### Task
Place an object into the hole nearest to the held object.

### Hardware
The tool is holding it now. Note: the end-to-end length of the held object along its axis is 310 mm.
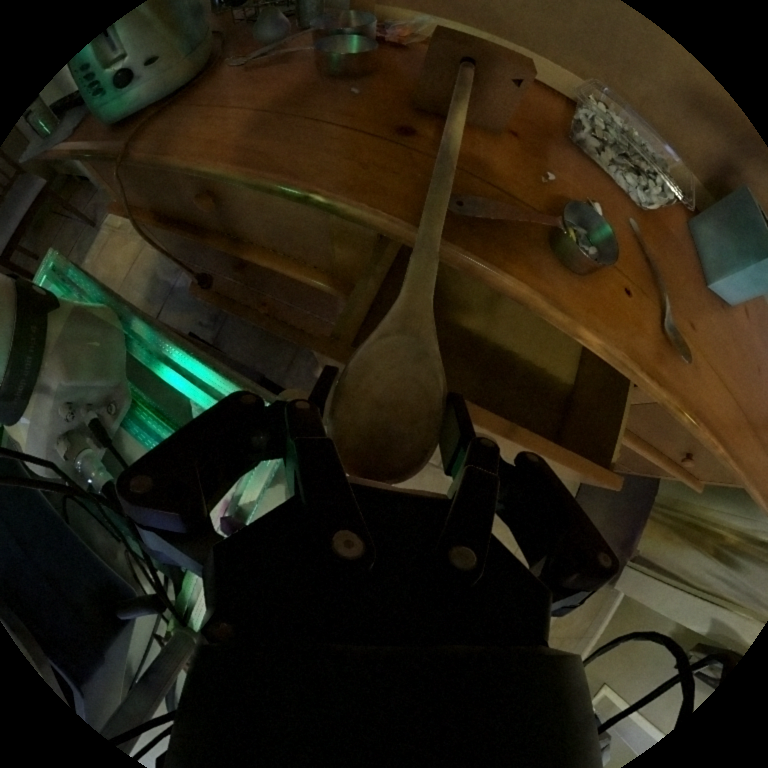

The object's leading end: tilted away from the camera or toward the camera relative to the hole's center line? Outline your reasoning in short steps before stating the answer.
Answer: If it were straight, the object would be seen about 22° from end-on
It's seen about 29° from end-on
Its tail end leans 29 - 22 = 7° away from the camera, so its leading end points toward the camera
Final answer: toward

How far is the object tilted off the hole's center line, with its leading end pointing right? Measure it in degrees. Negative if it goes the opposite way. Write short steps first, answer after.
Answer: Leading end at (467, 65)
50 mm back along its center line: (461, 94)
If it were straight, that would be at (464, 88)
The difference has a component of 1.9 px left
At about 1.43 px/mm, that's 1.9 / 1.43 = 1.3 mm
Its tail end leans asin(1.3 / 50) = 1° that way, so its leading end points right
Final answer: 1

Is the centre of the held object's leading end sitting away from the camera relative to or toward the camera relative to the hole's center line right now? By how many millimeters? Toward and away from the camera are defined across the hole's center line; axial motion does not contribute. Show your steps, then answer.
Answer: Leading end at (467, 65), hole at (467, 62)
Gap along the axis ≈ 15.0 mm
Pushed straight in, it lands at (468, 60)
Its miss has a component of 2.8 px toward the camera
Scale that way ≈ 0.93 px/mm
Offset = 2.8 / 0.93 = 3.0 mm
Final answer: toward, 3.0 mm
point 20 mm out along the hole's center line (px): (466, 70)
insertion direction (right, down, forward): [0.22, -0.97, 0.13]
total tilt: 8°
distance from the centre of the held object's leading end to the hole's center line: 3.0 mm
